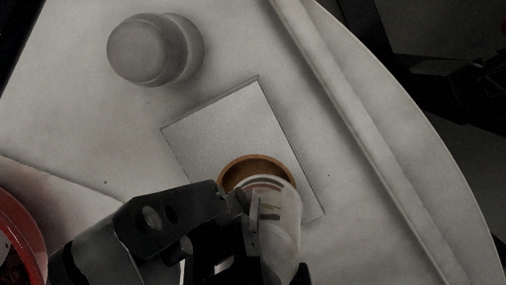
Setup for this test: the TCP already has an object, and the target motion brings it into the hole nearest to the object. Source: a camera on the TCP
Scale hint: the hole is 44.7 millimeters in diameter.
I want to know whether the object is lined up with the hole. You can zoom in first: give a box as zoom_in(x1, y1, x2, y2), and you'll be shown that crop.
zoom_in(170, 100, 350, 280)
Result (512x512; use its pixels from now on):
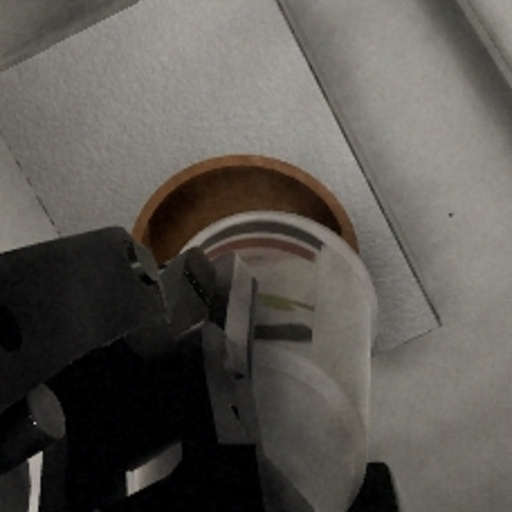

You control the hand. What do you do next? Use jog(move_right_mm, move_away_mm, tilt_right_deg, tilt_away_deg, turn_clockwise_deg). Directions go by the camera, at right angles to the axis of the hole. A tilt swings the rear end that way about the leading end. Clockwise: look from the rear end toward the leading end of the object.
jog(-5.8, -5.3, 5, -3, 0)
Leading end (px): [269, 308]
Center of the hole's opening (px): [243, 266]
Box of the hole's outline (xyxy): [138, 165, 348, 361]
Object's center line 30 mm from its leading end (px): [256, 384]
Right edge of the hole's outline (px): [348, 269]
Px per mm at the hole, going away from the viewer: 4.4
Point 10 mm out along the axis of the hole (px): [242, 284]
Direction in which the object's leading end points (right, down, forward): [0.11, -0.29, 0.95]
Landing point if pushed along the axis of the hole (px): [269, 290]
